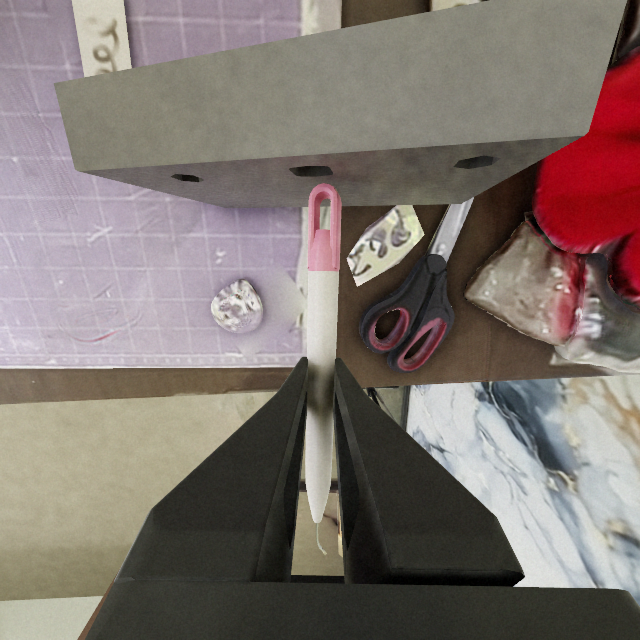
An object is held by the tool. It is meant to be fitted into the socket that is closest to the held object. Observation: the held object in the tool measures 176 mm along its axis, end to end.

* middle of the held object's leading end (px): [325, 185]
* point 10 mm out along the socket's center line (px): [311, 201]
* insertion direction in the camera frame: [0.02, -0.96, -0.29]
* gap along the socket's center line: 0.3 cm
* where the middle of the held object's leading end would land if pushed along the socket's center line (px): [325, 176]

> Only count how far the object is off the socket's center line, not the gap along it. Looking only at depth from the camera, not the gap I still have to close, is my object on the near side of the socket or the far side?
It's on the far side.

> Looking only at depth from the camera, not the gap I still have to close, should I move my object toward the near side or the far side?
Toward the near side.

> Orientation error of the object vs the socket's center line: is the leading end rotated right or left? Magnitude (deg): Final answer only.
0.3° right

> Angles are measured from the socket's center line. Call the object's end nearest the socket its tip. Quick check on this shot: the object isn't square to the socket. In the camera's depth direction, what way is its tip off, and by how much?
Away from the camera, 7.1°

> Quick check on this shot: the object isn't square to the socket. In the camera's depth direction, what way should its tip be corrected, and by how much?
Toward the camera, 7.1°
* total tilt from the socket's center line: 7.1°
